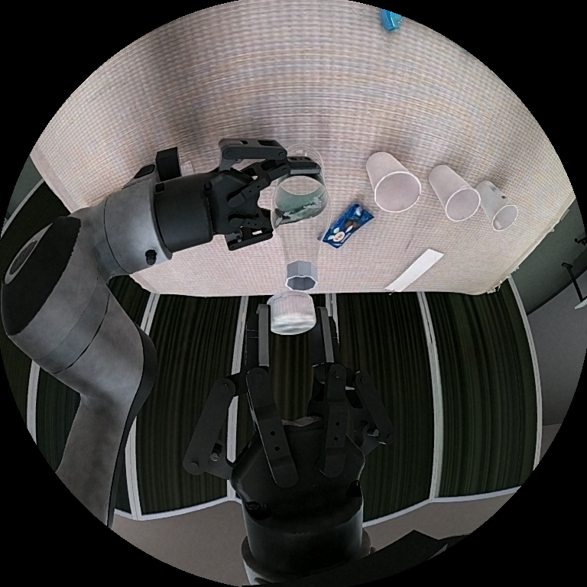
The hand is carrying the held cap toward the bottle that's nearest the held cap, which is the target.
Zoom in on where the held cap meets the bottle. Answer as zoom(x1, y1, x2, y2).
zoom(230, 220, 340, 330)
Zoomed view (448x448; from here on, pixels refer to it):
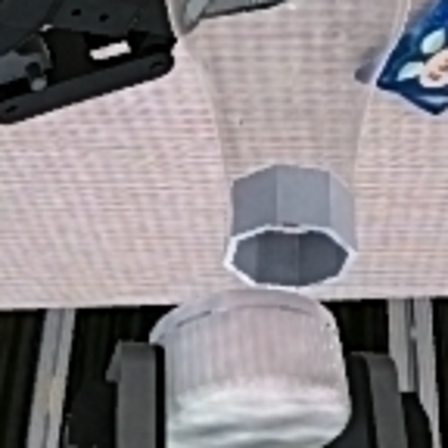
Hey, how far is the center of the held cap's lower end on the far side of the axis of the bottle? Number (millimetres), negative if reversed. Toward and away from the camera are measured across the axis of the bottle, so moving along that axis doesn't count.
-12.5
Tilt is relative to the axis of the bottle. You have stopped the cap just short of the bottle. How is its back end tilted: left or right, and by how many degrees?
Right, 7°
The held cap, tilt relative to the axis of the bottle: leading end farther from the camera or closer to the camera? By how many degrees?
farther, 5 degrees
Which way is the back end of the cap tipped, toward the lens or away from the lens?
Toward the lens
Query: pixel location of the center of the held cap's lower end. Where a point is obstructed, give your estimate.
[243, 340]
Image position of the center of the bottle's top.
[289, 258]
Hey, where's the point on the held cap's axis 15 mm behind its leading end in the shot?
[251, 421]
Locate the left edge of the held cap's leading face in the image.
[149, 347]
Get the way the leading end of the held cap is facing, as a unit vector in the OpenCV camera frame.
[-0.10, -0.83, 0.54]
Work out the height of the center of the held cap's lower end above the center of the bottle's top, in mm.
23.6 mm
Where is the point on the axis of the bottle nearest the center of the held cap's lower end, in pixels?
[288, 371]
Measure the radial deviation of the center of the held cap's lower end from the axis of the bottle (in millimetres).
14.8 mm
